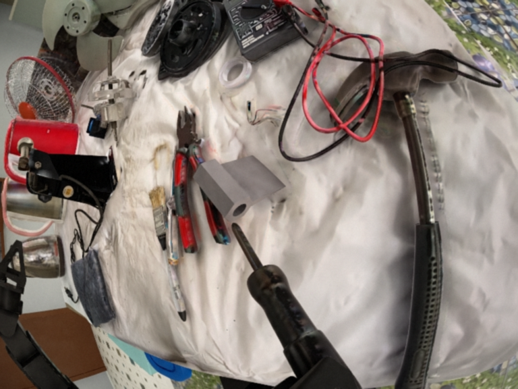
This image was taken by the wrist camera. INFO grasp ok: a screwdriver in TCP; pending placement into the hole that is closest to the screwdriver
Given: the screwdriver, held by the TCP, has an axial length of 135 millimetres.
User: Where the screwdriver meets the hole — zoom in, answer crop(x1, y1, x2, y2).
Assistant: crop(190, 190, 290, 290)
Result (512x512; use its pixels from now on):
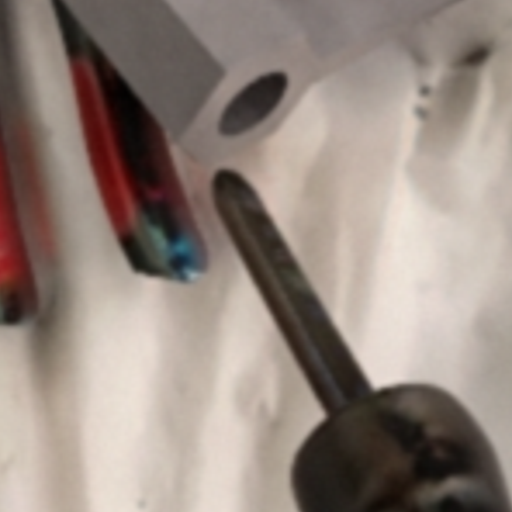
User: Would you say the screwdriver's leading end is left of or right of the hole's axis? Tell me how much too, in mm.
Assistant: 9.5 mm left
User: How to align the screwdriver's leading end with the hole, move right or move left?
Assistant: right
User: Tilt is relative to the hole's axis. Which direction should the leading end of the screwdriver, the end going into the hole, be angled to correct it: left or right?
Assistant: left
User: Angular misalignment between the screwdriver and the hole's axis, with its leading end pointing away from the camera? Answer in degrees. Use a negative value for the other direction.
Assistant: +26.6
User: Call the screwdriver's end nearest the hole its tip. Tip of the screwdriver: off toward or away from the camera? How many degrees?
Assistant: Away, 26.6°
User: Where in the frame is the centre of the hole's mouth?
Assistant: (253, 104)
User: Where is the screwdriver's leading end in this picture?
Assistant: (220, 172)
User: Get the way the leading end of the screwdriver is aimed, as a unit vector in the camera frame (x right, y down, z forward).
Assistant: [-0.40, -0.49, 0.78]
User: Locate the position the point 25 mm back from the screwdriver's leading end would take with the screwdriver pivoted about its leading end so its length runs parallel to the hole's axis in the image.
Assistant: (335, 309)
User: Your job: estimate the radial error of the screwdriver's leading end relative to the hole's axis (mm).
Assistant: 9.6
